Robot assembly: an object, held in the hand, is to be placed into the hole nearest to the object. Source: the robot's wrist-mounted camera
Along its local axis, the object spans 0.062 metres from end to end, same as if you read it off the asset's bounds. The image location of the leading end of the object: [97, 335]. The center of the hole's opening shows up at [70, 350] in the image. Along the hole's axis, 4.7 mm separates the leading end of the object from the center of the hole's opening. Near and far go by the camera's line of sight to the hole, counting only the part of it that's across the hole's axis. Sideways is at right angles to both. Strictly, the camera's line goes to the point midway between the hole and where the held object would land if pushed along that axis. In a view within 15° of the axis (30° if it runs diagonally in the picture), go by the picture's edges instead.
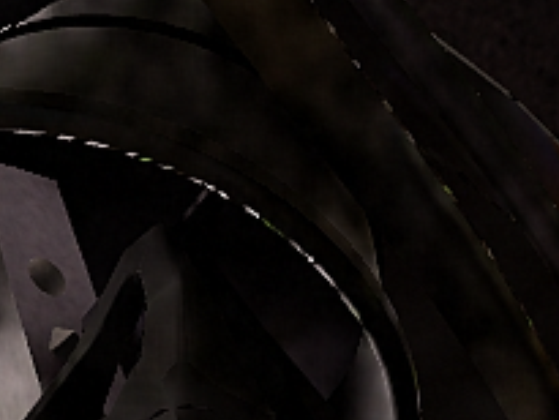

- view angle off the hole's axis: 52°
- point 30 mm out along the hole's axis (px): [148, 283]
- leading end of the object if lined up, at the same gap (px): [82, 340]
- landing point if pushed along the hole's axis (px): [86, 345]
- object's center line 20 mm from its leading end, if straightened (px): [148, 292]
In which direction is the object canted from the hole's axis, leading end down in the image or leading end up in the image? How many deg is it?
9° down
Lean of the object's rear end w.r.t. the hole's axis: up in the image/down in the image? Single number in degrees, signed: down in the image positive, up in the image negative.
-9
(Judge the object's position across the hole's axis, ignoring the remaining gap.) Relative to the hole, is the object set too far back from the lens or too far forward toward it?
Too far back from the lens, 6.3 mm.
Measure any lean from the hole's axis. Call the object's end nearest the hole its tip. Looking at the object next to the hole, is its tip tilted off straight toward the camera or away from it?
Its tip is tilted off toward the camera.
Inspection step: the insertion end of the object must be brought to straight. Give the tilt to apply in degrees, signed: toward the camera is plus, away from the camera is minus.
-12°
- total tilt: 15°
